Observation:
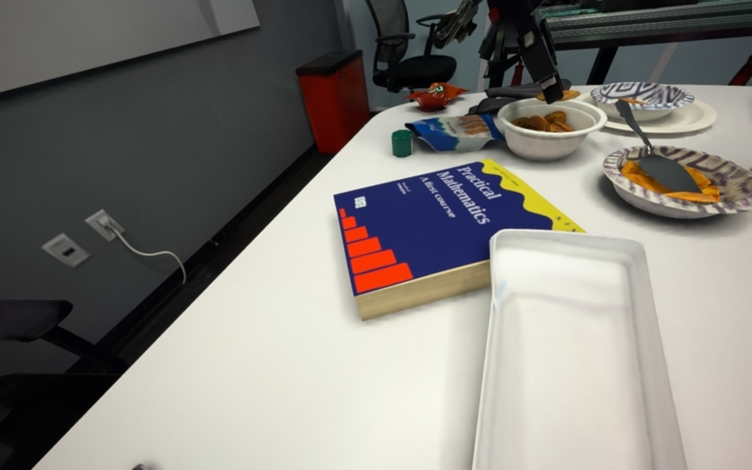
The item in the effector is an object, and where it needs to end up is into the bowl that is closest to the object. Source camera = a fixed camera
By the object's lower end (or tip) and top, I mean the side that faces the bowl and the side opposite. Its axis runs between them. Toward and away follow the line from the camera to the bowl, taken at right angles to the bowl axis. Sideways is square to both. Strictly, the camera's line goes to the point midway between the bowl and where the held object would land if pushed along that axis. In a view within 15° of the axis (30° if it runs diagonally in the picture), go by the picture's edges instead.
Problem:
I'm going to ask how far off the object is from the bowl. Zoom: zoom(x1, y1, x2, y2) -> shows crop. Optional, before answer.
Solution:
zoom(460, 30, 650, 220)
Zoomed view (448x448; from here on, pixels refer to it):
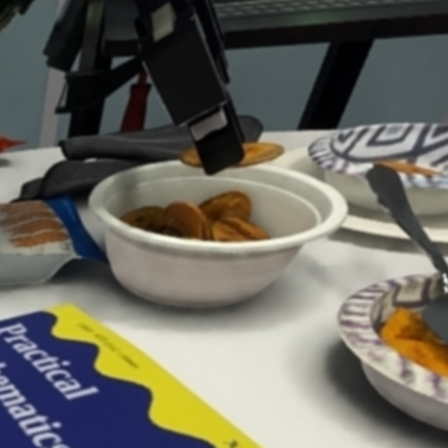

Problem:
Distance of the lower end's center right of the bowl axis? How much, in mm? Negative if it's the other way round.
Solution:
+3.2

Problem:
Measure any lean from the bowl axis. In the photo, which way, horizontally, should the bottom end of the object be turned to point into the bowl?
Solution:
Left

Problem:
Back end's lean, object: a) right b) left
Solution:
b

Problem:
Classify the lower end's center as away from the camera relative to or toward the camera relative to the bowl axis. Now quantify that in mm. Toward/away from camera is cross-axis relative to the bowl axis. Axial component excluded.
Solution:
Can't tell exactly from this view: somewhere between 14.0 mm toward and 3.0 mm toward. A closer look or another angle would help.

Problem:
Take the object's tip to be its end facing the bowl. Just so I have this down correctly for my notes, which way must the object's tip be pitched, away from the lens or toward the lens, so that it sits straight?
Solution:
Toward

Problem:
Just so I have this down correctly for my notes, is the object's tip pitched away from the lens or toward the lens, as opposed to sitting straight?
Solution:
Away

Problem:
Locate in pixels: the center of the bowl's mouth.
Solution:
[210, 198]

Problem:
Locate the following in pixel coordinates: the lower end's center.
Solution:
[228, 159]

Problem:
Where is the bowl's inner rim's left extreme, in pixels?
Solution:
[103, 190]

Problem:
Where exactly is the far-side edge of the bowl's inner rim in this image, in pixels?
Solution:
[222, 163]

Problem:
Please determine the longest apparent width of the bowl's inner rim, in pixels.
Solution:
233 px

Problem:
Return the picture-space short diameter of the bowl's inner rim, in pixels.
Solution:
78 px

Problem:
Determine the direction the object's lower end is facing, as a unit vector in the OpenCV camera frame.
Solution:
[0.26, 0.68, 0.69]

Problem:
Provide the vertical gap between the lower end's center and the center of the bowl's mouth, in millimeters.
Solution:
28.6 mm

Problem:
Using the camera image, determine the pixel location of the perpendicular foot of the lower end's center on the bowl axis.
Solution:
[224, 154]

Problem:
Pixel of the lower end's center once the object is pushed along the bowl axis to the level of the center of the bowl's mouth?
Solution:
[214, 203]

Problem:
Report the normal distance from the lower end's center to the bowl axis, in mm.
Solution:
10.1 mm
